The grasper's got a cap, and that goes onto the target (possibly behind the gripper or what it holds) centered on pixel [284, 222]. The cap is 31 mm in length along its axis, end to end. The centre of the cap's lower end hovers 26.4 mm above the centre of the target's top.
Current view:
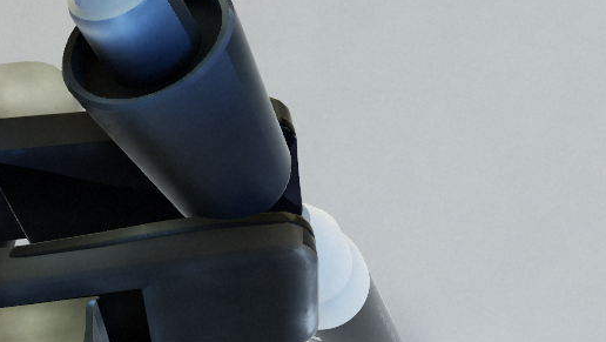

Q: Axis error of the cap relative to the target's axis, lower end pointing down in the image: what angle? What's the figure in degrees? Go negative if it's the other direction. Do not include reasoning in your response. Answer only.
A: 13
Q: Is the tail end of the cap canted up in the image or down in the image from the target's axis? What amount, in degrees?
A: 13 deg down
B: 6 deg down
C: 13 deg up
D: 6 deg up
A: C
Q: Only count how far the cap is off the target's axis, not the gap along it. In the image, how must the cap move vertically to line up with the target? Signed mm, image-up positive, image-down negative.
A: +5.2 mm
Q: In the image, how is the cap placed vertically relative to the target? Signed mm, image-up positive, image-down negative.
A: -5.2 mm
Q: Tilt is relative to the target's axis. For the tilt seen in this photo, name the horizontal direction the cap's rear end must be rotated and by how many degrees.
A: Right, 6°
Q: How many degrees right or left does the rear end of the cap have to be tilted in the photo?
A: 6° right.
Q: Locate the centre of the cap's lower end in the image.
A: (233,178)
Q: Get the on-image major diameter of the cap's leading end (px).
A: 126
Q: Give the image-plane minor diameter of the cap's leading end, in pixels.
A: 91
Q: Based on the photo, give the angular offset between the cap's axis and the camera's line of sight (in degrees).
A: 45
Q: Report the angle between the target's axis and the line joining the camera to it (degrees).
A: 27
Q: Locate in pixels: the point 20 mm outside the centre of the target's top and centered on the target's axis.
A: (248,163)
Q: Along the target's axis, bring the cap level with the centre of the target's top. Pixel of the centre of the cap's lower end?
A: (285,254)
